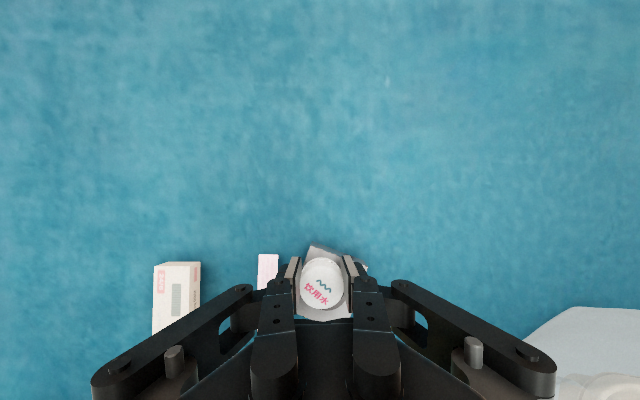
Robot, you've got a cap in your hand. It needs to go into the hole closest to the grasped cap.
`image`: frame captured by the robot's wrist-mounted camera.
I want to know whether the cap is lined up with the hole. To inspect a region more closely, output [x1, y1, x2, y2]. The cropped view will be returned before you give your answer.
[270, 230, 390, 350]
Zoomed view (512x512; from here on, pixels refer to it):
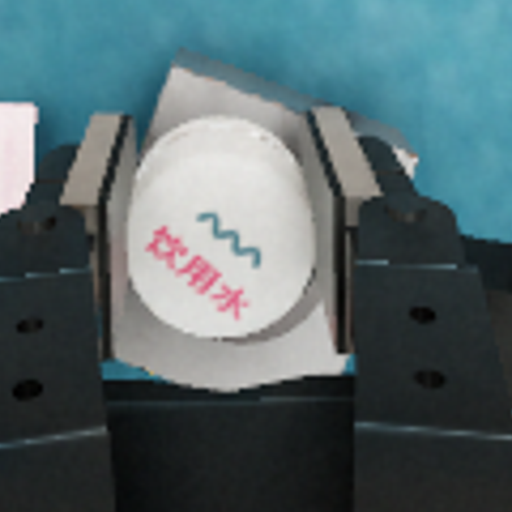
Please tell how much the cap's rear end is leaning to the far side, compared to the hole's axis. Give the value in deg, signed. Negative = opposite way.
7.5
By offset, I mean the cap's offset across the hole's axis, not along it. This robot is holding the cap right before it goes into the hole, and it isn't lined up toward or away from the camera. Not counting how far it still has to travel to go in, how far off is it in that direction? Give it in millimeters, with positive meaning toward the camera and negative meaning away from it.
+10.0 mm
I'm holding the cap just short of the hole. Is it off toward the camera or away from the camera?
It's off toward the camera.
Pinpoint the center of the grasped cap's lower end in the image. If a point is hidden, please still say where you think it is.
[219, 202]
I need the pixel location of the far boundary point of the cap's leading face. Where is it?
[218, 286]
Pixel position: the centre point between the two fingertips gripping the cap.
[219, 181]
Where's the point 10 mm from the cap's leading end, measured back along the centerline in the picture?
[219, 230]
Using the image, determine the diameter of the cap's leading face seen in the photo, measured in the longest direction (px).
175
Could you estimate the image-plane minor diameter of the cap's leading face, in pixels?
168
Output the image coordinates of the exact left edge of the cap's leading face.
[131, 202]
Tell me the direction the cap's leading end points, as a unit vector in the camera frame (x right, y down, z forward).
[-0.01, -0.08, 1.00]
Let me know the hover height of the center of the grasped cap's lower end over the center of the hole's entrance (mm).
4.3
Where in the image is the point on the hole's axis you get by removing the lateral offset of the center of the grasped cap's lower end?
[243, 261]
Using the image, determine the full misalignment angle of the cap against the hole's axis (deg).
7.7
